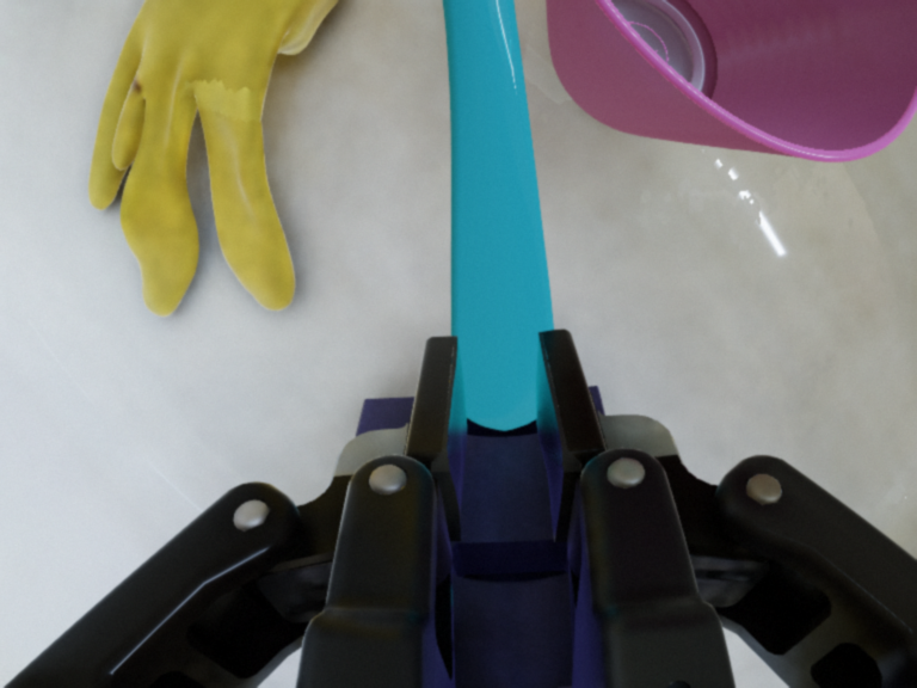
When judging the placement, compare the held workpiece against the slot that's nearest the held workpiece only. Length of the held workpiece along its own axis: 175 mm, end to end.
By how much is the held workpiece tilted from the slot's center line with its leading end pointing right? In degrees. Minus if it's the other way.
-1
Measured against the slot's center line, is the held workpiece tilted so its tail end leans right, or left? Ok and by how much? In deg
1° right
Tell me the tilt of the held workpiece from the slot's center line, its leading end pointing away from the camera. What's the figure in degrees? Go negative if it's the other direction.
-5
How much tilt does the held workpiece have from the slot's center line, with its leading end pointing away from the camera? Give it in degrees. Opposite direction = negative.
-5
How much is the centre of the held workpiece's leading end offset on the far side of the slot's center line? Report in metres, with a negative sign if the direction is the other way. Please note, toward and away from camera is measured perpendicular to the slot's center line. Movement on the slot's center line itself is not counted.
-0.0027
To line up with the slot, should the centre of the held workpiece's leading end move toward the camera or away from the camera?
away
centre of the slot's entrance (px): (508, 422)
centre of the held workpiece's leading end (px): (505, 424)
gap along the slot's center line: 0.0025 m
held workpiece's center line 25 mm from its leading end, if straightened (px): (499, 347)
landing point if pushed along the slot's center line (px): (505, 430)
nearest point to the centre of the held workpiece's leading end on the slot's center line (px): (508, 416)
